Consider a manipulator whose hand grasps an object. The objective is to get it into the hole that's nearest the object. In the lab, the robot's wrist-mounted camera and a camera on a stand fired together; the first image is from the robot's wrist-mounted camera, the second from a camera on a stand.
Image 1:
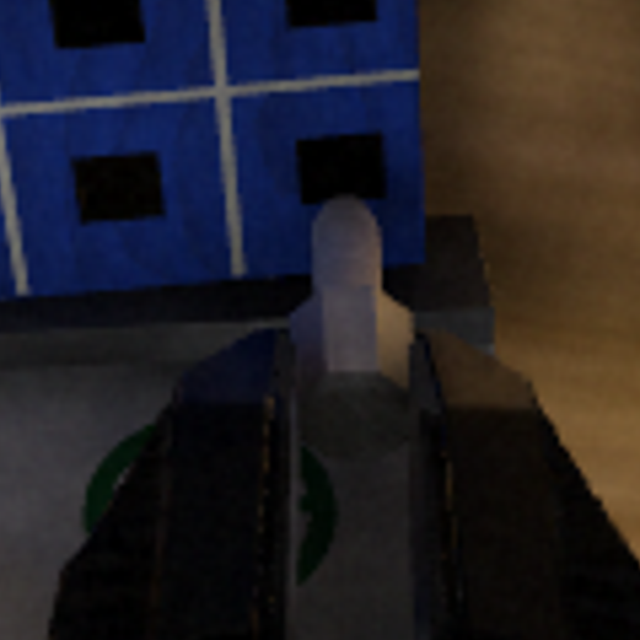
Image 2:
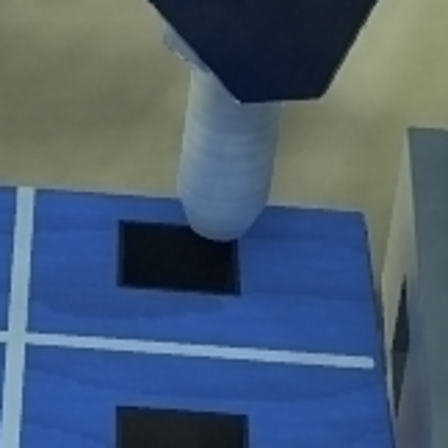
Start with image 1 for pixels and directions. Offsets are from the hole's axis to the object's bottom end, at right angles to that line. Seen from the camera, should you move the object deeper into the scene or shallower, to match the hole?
Shallower
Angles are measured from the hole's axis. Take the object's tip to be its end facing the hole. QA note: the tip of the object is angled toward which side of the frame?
Right
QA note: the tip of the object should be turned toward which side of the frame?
Left
